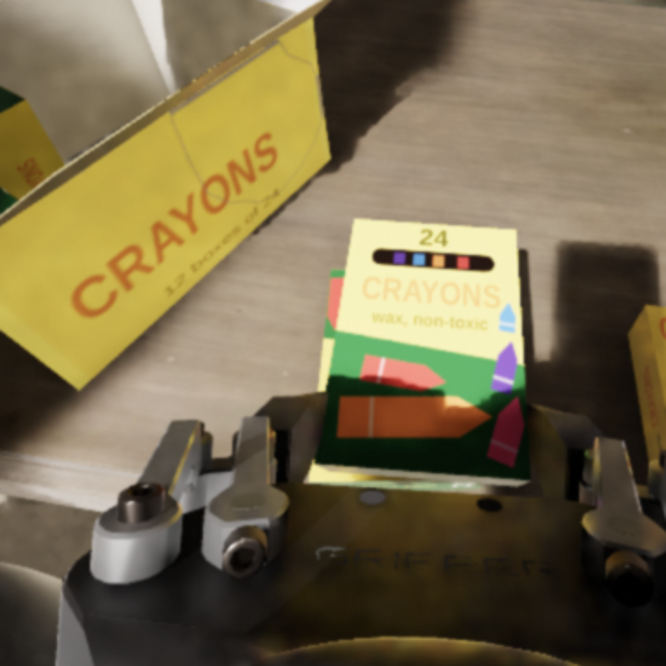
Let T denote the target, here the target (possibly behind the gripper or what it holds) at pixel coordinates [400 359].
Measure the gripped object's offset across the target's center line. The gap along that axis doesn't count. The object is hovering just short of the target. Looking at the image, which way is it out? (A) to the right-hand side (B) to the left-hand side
A
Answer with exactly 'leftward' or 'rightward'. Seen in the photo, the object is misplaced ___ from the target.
rightward
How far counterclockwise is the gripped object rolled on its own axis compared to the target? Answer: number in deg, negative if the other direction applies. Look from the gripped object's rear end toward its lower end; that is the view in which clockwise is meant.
-4.7
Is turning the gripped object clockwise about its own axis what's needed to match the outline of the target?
no
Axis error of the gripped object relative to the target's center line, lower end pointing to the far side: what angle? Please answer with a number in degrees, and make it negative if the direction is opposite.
+5.3
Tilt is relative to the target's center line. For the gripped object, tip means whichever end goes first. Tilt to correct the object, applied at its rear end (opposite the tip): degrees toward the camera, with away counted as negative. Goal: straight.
-5.3°
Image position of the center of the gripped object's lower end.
(429, 352)
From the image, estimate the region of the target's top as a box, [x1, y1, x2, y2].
[307, 268, 493, 482]
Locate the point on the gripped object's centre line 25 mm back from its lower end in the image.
(432, 328)
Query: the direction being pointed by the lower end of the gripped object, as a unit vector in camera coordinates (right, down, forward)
[-0.02, 0.55, 0.84]
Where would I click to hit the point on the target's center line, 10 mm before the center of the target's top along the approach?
(401, 349)
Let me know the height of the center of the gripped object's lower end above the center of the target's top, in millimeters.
10 mm
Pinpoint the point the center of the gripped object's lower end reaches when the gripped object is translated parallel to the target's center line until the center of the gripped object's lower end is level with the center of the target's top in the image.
(428, 362)
